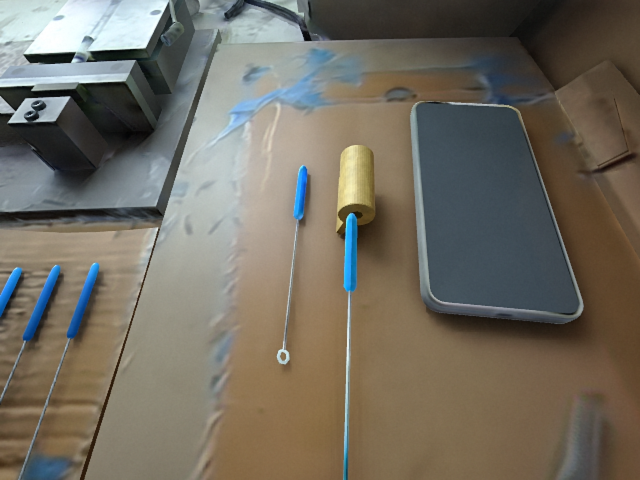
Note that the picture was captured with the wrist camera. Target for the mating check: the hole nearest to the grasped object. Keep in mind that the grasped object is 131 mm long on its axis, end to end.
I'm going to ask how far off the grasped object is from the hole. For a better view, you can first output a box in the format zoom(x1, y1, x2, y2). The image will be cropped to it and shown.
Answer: zoom(310, 180, 410, 280)
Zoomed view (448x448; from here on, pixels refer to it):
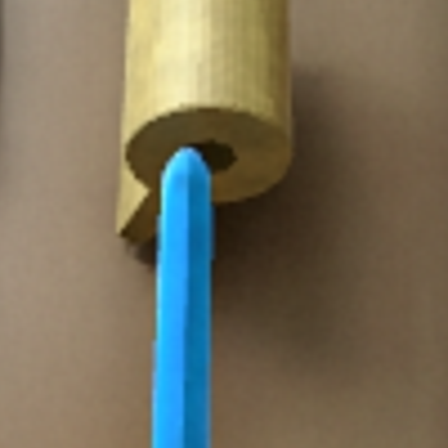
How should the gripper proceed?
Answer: Tilt the grasped object's tail end 4 deg away from the camera, pivoting on its leading end. Shift the grasped object 2.5 mm right and 6.3 mm away from the camera. Then guide it straight in.
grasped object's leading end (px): x=187, y=156
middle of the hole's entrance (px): x=207, y=157
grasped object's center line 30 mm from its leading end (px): x=182, y=371
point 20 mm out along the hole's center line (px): x=205, y=295
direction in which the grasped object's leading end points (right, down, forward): [0.08, -0.82, 0.57]
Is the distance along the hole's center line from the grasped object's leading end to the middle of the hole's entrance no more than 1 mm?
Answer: no
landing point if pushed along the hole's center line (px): x=188, y=127
